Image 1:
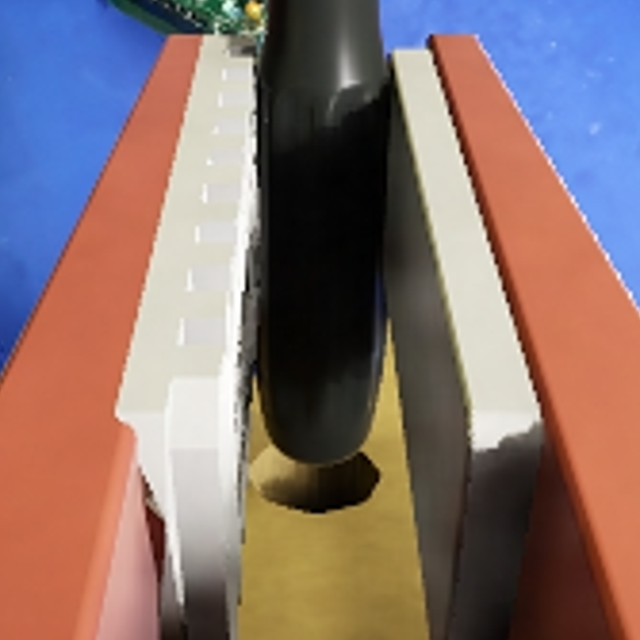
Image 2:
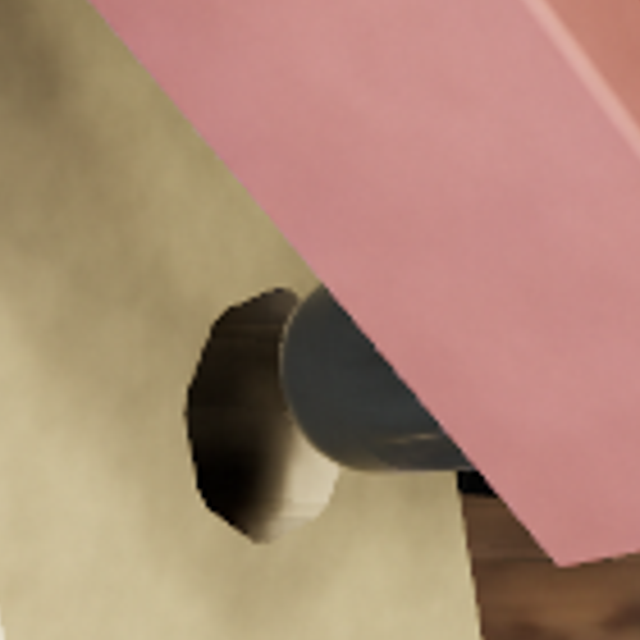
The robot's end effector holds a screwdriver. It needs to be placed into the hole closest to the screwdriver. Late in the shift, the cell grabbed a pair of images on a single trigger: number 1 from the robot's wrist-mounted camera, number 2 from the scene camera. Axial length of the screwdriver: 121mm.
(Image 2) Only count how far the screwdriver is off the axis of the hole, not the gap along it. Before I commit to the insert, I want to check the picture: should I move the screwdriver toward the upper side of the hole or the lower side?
Move it toward the lower side in the picture.

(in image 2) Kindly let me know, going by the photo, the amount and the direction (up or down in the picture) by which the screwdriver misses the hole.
Up, 1.9 mm

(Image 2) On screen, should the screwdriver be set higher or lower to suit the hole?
lower

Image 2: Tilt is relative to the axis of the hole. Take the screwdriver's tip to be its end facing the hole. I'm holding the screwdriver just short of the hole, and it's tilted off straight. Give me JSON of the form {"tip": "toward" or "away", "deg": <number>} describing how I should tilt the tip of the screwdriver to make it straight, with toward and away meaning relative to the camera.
{"tip": "toward", "deg": 8}

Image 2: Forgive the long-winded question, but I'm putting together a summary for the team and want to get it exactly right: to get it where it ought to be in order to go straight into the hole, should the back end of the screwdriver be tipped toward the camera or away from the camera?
Away

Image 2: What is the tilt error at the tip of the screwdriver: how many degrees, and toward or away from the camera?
8° away from the camera

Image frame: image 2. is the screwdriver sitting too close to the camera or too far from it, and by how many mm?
too close to the camera, 1.8 mm

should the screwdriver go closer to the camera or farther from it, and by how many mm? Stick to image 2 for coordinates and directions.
farther from the camera, 1.8 mm

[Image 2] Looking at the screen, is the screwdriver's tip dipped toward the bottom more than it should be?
Yes

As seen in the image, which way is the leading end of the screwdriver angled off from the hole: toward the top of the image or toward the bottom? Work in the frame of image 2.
bottom

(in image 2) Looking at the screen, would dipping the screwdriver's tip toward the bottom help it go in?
No
